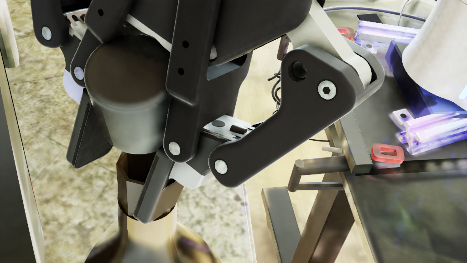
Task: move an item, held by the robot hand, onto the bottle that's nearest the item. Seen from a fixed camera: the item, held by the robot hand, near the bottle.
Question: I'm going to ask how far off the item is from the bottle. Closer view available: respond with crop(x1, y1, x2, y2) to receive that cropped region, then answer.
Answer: crop(10, 0, 250, 240)
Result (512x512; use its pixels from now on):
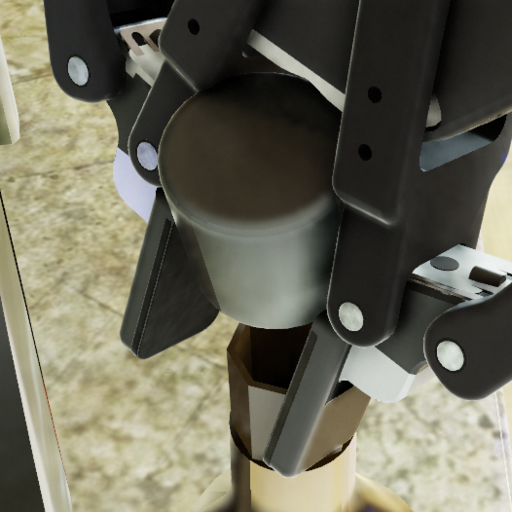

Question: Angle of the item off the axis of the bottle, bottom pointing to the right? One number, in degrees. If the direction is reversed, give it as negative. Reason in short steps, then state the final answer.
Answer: Bottom at [282, 255]
30 mm back along its center line: [260, 156]
If it were straight, that would be at [280, 127]
The difference has a component of 20.2 px to the left
At about 6.46 px/mm, that's 20.2 / 6.46 = 3.1 mm
Its top leans asin(3.1 / 30) = 6° that way, so its bottom points to the right
Answer: 6

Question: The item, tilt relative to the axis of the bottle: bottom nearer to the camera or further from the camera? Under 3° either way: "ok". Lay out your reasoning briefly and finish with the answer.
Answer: Bottom at [282, 255]
30 mm back along its center line: [260, 156]
If it were straight, that would be at [280, 127]
The difference has a component of 26.0 px nearer to the camera
At about 4.29 px/mm, that's 26.0 / 4.29 = 6.1 mm
Its top leans asin(6.1 / 30) = 12° that way, so its bottom points further from the camera
Answer: further

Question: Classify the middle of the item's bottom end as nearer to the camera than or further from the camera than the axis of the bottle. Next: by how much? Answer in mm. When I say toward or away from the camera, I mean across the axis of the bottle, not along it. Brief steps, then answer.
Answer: Bottom at [282, 255], bottle at [292, 345]
Gap along the axis ≈ 29.9 mm
Pushed straight on, it lands at [283, 358]
Its miss has a component of 12.9 px nearer to the camera
Scale that way ≈ 4.01 px/mm
Offset = 12.9 / 4.01 = 3.2 mm
Answer: nearer, 3.2 mm

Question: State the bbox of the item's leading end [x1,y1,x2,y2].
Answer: [194, 183, 369, 332]

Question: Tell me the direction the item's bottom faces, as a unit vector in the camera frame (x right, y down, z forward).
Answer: [-0.03, 0.49, 0.87]

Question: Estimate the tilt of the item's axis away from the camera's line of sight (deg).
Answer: 31°

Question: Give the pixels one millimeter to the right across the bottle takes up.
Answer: 5.1

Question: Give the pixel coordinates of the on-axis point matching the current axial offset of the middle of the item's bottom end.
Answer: [292, 242]
